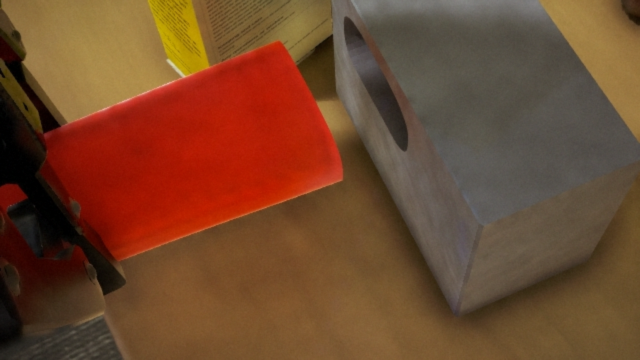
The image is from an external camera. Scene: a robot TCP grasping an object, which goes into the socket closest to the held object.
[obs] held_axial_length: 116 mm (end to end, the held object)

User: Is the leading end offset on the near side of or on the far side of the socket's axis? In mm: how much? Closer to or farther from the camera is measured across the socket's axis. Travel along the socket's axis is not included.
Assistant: Near side, 10.3 mm
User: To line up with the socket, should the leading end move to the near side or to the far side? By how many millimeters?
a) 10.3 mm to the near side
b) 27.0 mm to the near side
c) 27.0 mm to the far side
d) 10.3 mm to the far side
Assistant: d
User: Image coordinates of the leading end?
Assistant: x=310, y=108
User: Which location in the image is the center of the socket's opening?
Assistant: x=374, y=82
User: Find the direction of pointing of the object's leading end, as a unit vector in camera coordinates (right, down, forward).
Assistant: [0.92, -0.37, 0.15]
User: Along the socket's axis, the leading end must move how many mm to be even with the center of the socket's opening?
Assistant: 21.4 mm
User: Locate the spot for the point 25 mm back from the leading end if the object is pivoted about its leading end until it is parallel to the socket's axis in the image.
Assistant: x=222, y=142
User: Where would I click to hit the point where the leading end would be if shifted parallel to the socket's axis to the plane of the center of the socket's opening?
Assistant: x=383, y=80
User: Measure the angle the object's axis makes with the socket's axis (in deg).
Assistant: 0°
